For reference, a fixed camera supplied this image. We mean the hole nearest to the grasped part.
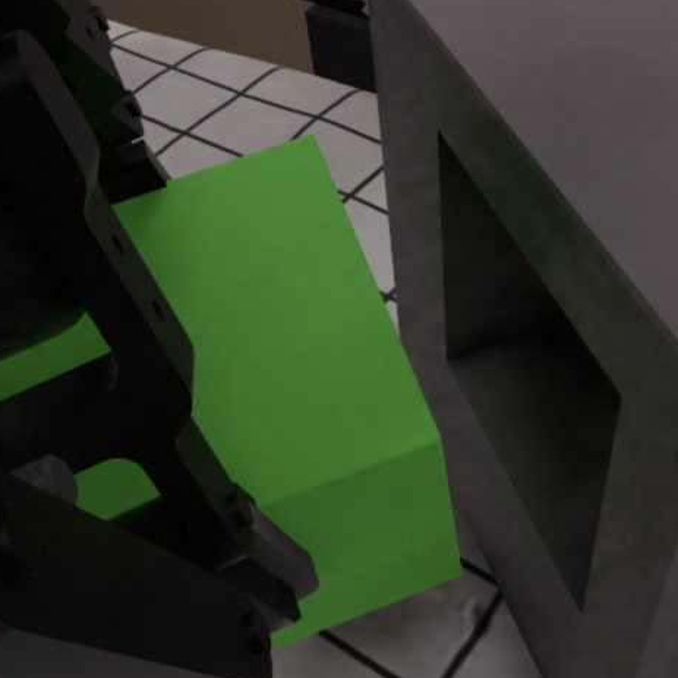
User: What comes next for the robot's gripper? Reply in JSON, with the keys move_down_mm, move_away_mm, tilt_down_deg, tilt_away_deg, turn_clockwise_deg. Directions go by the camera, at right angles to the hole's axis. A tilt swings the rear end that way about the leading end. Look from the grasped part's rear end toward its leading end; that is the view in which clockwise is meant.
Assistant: {"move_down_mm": 9.2, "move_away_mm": -5.0, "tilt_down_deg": -2, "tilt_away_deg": -6, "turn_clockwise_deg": -9}

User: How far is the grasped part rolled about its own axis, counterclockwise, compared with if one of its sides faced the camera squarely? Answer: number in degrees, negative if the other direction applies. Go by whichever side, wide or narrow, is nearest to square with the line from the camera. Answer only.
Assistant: 30

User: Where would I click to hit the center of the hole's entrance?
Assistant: (510, 373)

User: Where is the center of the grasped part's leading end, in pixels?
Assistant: (392, 365)

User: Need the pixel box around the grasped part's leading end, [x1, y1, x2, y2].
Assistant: [312, 131, 463, 576]

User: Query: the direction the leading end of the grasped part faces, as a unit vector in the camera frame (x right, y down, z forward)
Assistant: [0.94, -0.33, 0.10]

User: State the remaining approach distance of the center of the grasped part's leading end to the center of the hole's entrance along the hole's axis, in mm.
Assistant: 21.7 mm

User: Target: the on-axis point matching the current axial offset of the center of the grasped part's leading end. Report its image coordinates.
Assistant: (410, 407)

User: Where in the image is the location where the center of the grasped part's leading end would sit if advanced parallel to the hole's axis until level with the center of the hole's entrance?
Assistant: (489, 333)

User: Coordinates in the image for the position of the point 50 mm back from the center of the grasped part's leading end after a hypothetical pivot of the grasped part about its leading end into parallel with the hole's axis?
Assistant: (149, 443)
